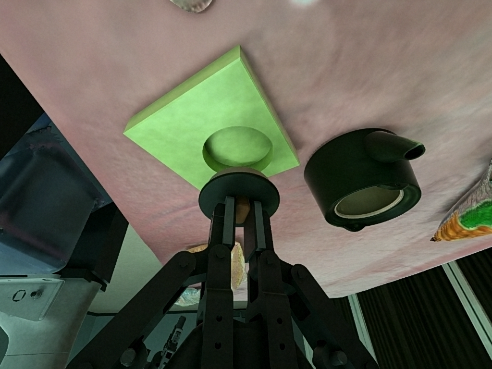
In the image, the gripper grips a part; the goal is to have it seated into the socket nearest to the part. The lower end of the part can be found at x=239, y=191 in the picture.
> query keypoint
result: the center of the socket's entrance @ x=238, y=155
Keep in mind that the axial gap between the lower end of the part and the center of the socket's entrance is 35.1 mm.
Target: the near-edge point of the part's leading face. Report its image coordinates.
x=238, y=165
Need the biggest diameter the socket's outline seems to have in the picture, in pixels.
71
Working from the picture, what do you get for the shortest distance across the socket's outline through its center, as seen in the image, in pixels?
51
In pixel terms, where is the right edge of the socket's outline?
x=273, y=154
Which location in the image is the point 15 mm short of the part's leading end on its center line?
x=239, y=205
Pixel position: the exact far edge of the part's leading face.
x=239, y=211
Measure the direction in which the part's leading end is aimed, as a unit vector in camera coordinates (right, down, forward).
[-0.03, -0.70, 0.72]
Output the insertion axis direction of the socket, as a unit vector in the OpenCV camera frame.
[-0.04, -0.80, 0.60]
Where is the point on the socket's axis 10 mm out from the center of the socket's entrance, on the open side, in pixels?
x=238, y=163
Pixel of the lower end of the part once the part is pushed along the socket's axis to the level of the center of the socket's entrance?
x=238, y=158
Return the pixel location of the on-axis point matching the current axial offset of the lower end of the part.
x=239, y=187
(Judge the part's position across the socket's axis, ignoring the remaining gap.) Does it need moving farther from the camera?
No.
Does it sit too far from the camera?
Yes.
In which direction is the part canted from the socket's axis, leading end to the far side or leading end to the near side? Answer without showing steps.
far side
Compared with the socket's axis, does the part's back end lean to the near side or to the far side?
near side
